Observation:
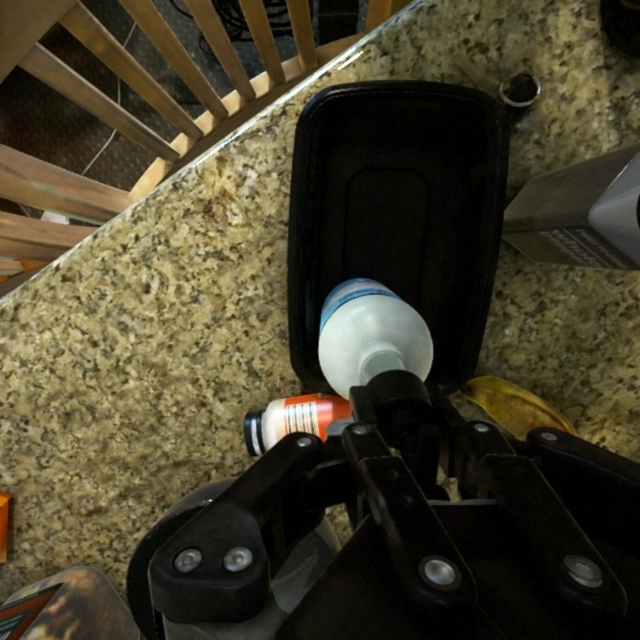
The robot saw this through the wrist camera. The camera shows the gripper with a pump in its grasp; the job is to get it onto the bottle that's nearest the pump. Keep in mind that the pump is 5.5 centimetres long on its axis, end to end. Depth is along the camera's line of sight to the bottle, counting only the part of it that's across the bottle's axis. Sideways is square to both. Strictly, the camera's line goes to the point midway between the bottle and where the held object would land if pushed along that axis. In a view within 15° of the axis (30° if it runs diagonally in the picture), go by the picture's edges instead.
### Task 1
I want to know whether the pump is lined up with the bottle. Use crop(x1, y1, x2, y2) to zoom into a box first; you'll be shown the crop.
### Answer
crop(290, 310, 510, 530)
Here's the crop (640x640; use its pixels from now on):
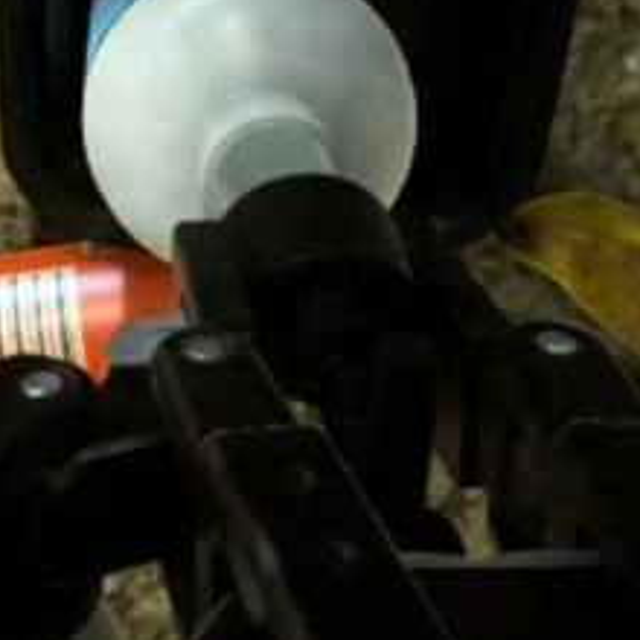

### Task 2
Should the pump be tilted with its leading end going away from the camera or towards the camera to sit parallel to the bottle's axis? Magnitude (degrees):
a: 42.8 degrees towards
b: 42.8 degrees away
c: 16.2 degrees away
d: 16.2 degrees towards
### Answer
c

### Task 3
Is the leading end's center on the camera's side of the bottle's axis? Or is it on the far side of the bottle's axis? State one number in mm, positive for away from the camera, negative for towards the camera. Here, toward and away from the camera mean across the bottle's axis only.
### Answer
4

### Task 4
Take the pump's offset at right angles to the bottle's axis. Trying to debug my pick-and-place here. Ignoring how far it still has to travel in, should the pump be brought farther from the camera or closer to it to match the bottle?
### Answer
Closer

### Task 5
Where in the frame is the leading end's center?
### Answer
(301, 244)

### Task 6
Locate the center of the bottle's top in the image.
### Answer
(274, 184)

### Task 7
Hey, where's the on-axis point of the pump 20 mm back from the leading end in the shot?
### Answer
(328, 339)

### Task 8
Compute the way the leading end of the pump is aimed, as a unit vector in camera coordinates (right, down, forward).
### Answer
[-0.01, -0.48, 0.88]

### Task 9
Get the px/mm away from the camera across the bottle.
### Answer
5.6

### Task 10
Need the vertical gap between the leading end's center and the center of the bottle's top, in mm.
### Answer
17

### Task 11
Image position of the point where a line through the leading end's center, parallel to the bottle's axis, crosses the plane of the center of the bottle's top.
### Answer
(283, 204)
